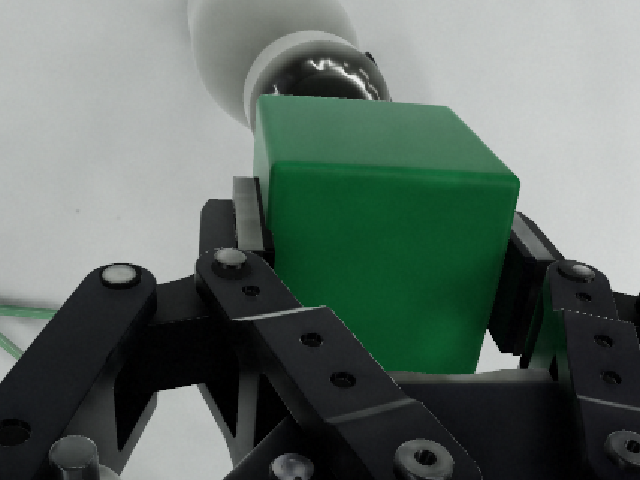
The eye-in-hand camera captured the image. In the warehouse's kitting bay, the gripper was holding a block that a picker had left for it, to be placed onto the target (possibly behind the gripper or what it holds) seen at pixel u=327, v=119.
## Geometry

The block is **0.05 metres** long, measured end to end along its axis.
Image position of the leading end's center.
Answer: [346, 190]

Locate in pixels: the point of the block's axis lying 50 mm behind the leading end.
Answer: [385, 288]

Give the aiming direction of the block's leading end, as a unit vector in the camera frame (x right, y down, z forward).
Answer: [0.01, -0.50, 0.87]

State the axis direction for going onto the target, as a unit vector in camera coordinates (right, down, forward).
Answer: [-0.05, -0.47, 0.88]

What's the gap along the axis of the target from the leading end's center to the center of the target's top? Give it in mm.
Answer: 26.3 mm

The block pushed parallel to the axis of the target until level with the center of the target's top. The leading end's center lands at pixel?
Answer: [326, 157]

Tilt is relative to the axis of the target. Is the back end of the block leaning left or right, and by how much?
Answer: Left, 3.2°

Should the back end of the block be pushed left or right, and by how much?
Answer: Right, 3.2°

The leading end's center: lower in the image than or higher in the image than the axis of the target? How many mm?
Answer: Lower, 11.5 mm

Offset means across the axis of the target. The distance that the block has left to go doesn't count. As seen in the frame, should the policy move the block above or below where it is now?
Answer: Above

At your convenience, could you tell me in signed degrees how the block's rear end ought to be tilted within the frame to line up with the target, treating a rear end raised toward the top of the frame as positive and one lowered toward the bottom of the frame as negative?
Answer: +1.5°

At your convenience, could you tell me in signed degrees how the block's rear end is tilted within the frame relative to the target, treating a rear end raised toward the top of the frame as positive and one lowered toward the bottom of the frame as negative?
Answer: -1.5°
